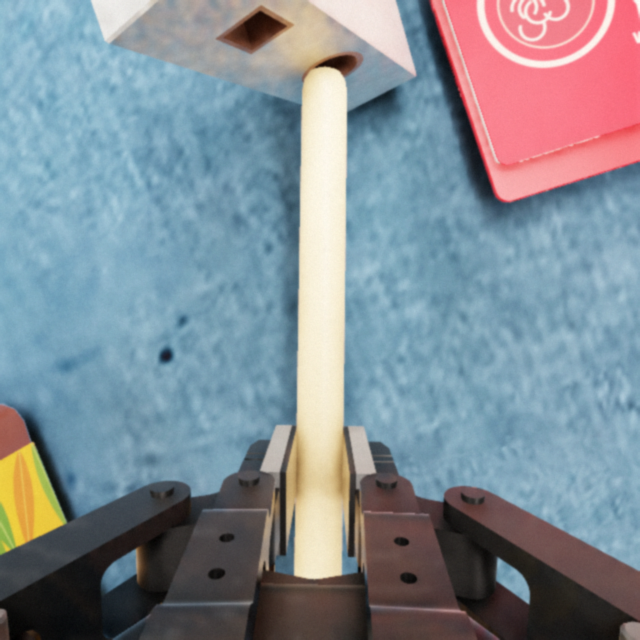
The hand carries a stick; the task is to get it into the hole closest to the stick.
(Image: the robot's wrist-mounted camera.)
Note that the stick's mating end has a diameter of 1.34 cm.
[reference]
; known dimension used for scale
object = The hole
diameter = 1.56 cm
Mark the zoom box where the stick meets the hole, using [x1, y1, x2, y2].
[200, 10, 440, 250]
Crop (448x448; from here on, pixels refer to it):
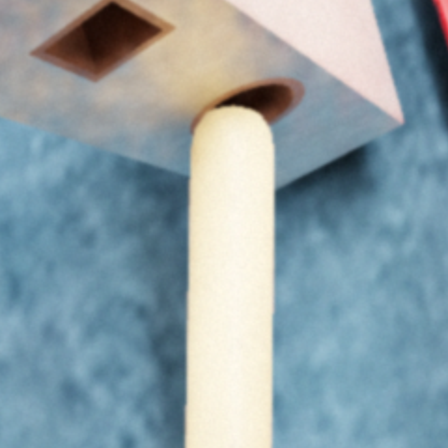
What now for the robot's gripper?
Swing the stick's tail end 18° right, pivoting on its leading end. Move the stick 2.2 mm right and 4.2 mm to the far side. Then guide it straight in.
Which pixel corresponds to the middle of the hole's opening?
[247, 111]
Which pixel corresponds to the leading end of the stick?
[233, 111]
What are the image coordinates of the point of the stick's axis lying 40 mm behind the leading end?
[229, 371]
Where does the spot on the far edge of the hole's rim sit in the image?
[252, 129]
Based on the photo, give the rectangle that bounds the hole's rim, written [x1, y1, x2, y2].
[201, 84, 293, 136]
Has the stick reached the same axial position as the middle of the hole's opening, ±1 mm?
Yes
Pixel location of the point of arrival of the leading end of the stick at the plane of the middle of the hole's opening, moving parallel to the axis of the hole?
[231, 106]
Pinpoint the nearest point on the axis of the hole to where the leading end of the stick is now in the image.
[248, 116]
